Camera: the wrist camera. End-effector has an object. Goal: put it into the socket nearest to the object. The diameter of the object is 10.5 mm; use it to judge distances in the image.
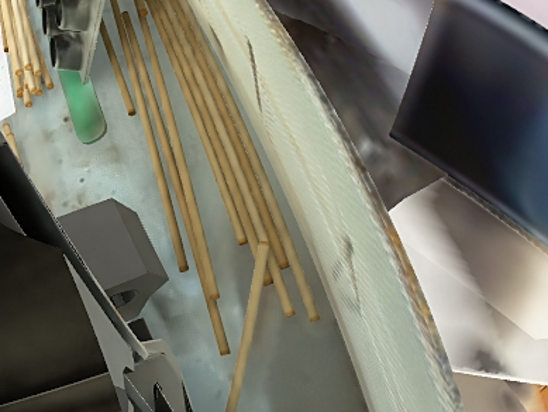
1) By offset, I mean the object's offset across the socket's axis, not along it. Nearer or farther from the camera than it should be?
farther

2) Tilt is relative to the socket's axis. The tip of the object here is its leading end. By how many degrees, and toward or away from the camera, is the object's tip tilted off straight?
8 degrees, toward the camera.
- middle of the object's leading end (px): (127, 324)
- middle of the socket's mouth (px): (116, 301)
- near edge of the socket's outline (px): (114, 295)
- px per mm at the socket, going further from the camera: 0.9
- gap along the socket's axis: 5.6 mm
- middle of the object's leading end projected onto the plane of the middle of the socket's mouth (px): (120, 308)
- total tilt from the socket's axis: 8°
